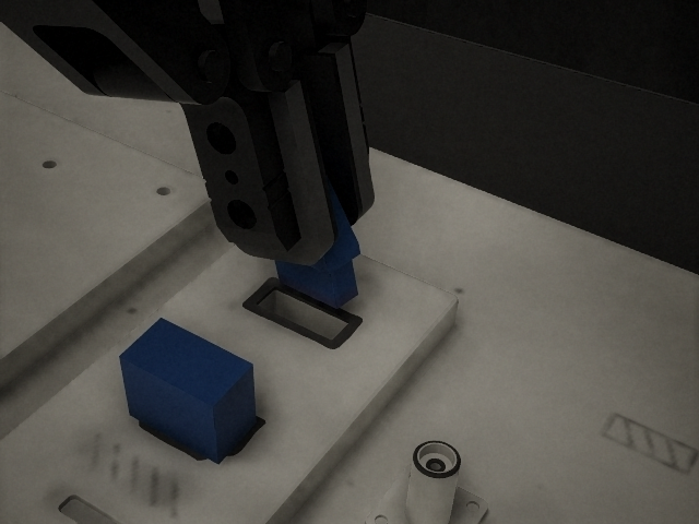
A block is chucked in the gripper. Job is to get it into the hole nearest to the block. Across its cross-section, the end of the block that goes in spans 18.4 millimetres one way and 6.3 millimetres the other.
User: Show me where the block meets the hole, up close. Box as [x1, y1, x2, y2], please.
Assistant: [190, 170, 420, 400]
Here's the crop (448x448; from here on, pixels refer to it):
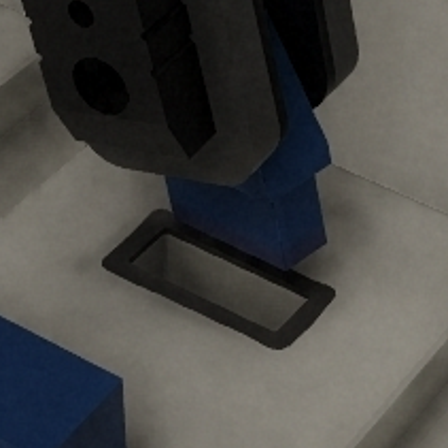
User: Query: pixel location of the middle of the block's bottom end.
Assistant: x=249, y=229
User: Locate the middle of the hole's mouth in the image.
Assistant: x=219, y=277
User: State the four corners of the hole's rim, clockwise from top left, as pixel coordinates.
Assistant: x=125, y=261, x=165, y=225, x=313, y=294, x=275, y=333
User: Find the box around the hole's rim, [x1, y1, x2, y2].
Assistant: [125, 225, 313, 333]
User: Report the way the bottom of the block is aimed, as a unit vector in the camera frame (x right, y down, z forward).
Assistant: [0.16, 0.83, 0.53]
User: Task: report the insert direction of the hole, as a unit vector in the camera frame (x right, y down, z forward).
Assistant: [-0.06, 0.77, 0.63]
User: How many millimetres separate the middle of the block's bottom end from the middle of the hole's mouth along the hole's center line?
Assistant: 3 mm
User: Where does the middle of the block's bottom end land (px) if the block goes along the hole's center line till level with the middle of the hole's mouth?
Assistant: x=248, y=250
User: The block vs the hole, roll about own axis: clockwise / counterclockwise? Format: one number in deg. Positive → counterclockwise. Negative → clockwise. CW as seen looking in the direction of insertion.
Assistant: -13
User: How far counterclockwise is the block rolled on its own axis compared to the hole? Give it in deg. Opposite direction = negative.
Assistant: -13
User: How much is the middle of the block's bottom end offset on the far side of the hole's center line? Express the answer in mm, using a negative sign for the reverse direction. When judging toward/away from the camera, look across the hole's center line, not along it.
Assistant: 5
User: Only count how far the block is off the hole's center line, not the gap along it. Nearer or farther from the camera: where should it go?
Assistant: nearer
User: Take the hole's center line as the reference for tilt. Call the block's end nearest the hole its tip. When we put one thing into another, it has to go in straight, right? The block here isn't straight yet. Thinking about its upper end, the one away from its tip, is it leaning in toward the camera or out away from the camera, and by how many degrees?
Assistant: Out away from the camera, 7 degrees.
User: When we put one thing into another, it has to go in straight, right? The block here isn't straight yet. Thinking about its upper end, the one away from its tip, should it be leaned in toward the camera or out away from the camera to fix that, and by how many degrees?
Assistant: In toward the camera, 7 degrees.
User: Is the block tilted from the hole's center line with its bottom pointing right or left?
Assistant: Right
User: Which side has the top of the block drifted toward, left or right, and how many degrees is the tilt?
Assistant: Left, 12°
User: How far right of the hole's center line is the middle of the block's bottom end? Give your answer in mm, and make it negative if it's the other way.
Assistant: 3
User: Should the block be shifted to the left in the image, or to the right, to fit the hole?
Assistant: It should be shifted to the left.
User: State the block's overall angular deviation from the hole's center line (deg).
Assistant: 14
